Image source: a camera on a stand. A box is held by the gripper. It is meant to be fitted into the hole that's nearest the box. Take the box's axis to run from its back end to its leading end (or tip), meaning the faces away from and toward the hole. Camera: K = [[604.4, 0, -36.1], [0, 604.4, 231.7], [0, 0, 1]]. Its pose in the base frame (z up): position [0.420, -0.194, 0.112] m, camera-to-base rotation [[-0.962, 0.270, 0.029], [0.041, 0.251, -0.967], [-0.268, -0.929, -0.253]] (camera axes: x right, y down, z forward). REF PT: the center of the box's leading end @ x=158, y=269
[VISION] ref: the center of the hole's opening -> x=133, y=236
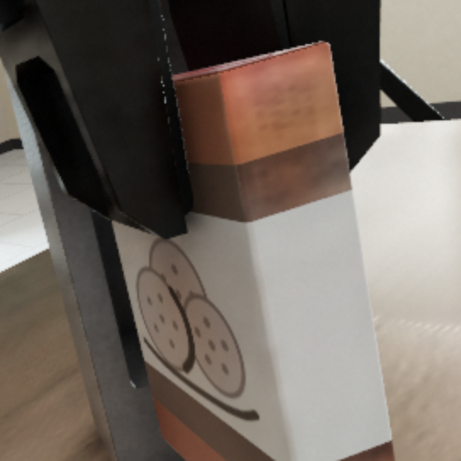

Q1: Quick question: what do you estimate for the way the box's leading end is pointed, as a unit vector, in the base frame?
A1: [0.14, -0.99, -0.07]
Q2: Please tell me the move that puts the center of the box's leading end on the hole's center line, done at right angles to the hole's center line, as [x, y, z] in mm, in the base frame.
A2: [0.0, 0.0, 3.3]
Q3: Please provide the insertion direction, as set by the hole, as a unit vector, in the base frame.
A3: [0.00, -1.00, 0.00]
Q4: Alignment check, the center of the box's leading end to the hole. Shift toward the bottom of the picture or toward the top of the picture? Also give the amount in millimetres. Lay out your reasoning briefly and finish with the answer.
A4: Leading end at x=158, y=269, hole at x=133, y=236
Gap along the axis ≈ 14.4 mm
Pushed straight in, it lands at x=136, y=249
Its miss has a component of 13.5 px toward the bottom of the picture
Scale that way ≈ 4.19 px/mm
Offset = 13.5 / 4.19 = 3.2 mm
=> 3.2 mm up
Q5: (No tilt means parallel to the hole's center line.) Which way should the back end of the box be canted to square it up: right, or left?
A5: It should be canted left.
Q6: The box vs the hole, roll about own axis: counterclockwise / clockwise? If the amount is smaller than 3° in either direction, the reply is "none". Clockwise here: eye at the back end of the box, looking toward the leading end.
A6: none
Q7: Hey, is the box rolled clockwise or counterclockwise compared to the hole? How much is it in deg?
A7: 1° clockwise
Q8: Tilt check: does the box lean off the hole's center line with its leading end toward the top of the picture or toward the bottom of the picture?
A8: Down
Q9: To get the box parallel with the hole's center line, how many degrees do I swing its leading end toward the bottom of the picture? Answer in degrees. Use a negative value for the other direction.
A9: -6
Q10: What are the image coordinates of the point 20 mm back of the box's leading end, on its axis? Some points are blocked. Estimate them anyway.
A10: x=212, y=291
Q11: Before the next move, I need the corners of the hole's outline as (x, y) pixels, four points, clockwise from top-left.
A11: x=59, y=81, x=135, y=58, x=198, y=372, x=132, y=390
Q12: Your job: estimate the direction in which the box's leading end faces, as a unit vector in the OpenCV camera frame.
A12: [-0.16, -0.14, 0.98]
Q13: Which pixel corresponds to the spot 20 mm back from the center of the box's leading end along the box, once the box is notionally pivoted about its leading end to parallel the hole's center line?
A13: x=198, y=304
